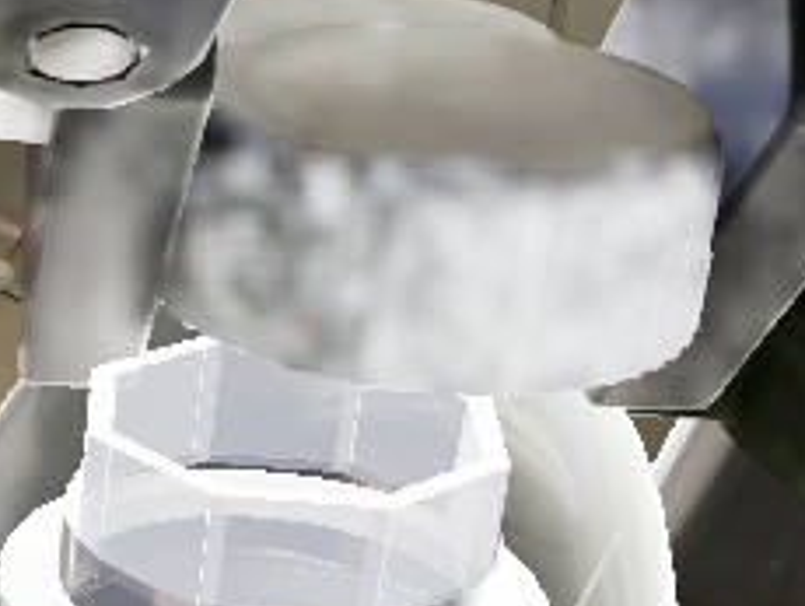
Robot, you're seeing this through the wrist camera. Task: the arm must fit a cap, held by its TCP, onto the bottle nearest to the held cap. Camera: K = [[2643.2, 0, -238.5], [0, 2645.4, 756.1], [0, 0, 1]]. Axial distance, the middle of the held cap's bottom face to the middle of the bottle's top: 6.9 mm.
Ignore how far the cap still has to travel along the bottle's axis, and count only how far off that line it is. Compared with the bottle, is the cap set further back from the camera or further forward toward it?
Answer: Further back
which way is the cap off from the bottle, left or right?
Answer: right
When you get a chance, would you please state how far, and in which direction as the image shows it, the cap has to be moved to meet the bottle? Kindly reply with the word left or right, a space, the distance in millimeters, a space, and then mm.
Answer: left 5.6 mm
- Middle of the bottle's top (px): (293, 414)
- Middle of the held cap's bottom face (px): (414, 293)
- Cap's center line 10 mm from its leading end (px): (442, 115)
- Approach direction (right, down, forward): [-0.02, 0.85, 0.52]
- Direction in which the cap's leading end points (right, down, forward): [-0.02, 0.86, 0.51]
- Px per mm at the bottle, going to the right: 18.0
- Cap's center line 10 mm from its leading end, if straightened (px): (443, 116)
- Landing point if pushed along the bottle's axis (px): (396, 408)
